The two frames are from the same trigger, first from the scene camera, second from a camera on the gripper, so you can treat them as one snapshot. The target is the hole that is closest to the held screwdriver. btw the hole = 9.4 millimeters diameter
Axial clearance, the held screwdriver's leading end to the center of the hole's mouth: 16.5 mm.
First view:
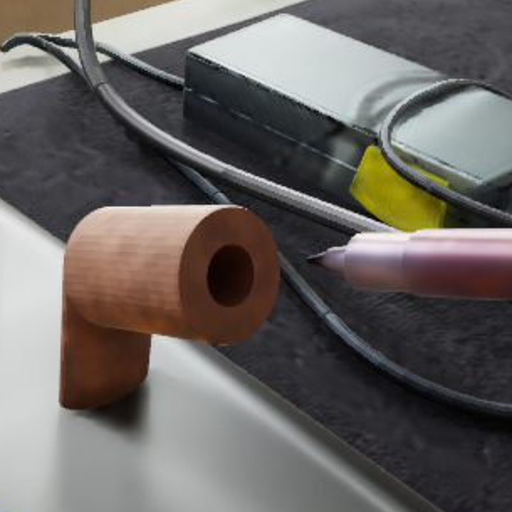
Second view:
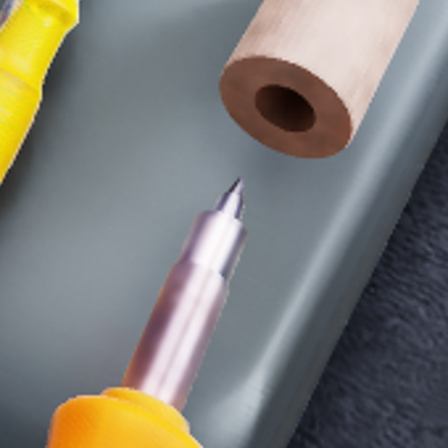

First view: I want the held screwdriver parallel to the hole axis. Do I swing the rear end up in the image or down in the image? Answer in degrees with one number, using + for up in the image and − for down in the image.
-1
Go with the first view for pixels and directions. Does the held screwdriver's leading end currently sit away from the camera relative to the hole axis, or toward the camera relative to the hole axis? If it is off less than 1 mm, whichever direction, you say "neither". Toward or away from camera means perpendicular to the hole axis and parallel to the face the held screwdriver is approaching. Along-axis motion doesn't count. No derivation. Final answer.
toward
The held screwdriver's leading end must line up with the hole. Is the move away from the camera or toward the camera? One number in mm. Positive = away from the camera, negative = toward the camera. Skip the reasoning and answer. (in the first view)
2
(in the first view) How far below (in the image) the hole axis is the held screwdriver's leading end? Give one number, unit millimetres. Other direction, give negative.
-3
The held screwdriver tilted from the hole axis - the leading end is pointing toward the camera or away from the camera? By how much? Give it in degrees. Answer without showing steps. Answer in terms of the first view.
toward, 5°
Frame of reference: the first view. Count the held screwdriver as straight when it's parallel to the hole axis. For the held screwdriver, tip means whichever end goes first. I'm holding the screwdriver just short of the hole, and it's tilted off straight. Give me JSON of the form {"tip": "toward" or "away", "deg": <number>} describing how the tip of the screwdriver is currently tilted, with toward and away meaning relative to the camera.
{"tip": "toward", "deg": 5}
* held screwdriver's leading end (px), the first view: (308, 260)
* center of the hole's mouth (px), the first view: (231, 275)
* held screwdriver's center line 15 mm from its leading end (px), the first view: (411, 263)
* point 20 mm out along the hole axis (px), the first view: (338, 284)
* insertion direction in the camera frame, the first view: [-0.53, -0.09, 0.84]
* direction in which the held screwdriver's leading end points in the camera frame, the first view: [-0.60, -0.07, 0.79]
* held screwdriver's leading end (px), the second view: (241, 179)
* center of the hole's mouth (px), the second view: (284, 108)
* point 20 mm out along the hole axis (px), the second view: (227, 213)
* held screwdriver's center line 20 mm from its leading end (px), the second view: (189, 305)
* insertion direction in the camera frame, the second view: [0.41, -0.67, 0.61]
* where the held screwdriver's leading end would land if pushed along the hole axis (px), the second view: (287, 93)
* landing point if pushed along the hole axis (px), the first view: (222, 255)
